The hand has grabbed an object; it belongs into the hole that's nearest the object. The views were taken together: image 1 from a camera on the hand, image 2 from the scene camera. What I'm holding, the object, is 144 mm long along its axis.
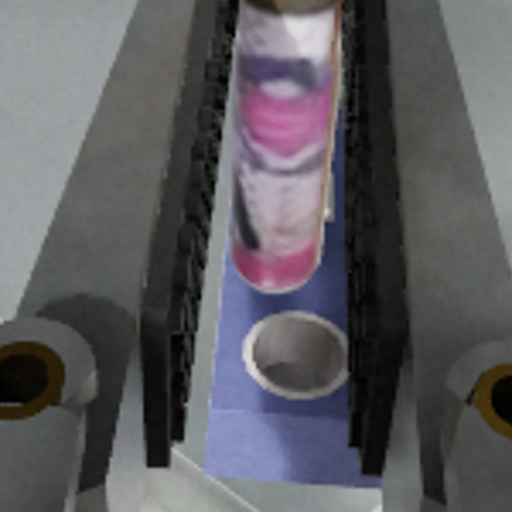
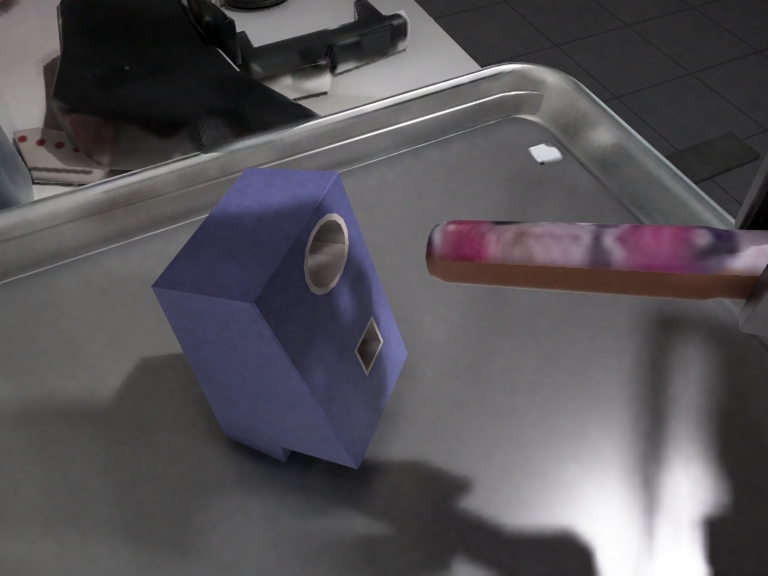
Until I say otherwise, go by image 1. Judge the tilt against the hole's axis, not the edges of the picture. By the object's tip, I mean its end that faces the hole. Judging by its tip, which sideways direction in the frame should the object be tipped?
Left

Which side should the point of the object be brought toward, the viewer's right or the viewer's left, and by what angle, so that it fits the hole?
The viewer's left, 3°

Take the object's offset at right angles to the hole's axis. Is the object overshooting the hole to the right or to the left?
left

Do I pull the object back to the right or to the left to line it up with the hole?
right

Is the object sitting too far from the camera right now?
Yes

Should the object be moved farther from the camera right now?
No
